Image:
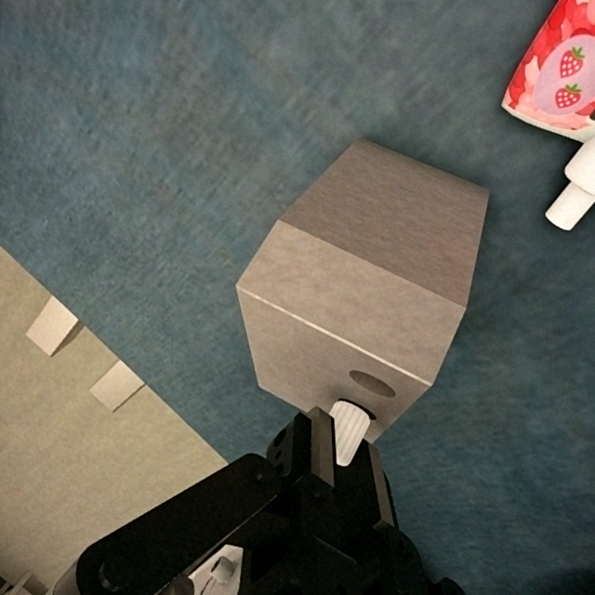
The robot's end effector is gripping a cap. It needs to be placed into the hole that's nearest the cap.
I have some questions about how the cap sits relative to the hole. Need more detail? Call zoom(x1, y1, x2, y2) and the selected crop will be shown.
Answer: zoom(310, 370, 410, 470)
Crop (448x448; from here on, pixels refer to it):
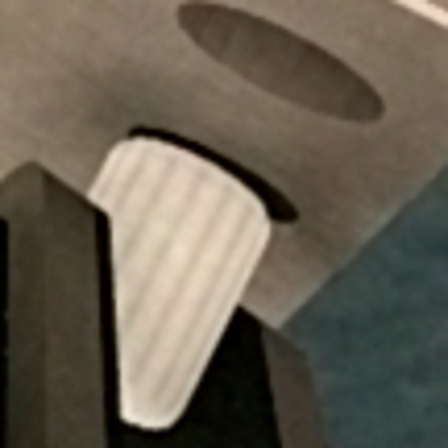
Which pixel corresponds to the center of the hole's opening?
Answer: x=212, y=175
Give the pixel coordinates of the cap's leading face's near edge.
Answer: x=207, y=156
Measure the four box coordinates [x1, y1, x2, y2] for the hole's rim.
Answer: [127, 126, 299, 222]
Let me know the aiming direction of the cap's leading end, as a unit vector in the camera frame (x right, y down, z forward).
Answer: [0.49, -0.78, 0.39]
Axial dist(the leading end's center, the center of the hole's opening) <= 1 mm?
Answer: yes
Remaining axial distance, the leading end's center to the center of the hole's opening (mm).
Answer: 0 mm
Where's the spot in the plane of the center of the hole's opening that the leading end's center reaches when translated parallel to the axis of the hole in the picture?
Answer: x=199, y=172
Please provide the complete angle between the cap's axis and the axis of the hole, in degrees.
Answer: 2.3 degrees
